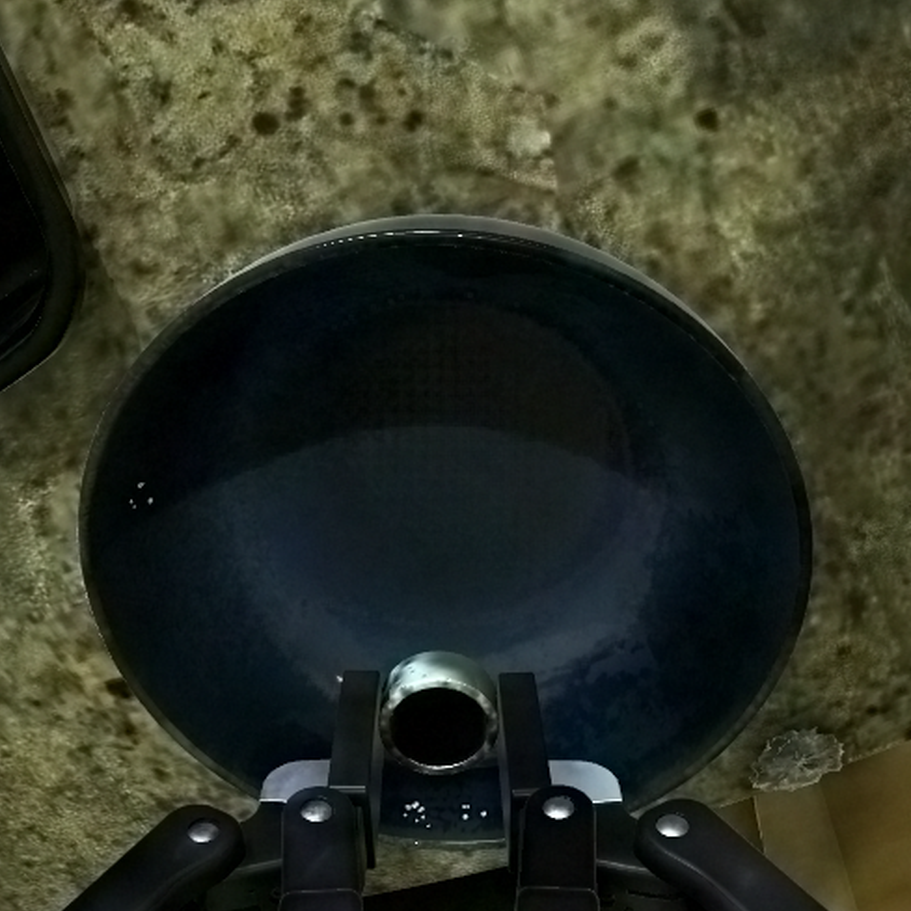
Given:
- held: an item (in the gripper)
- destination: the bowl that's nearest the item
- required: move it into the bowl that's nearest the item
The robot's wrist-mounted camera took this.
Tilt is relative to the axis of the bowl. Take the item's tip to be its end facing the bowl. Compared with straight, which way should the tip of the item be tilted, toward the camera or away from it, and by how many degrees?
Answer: Toward the camera, 9°

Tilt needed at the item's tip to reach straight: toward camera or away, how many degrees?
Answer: Toward, 9°

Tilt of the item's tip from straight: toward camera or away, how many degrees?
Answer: Away, 9°

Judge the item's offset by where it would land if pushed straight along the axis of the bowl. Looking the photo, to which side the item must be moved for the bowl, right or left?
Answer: Left
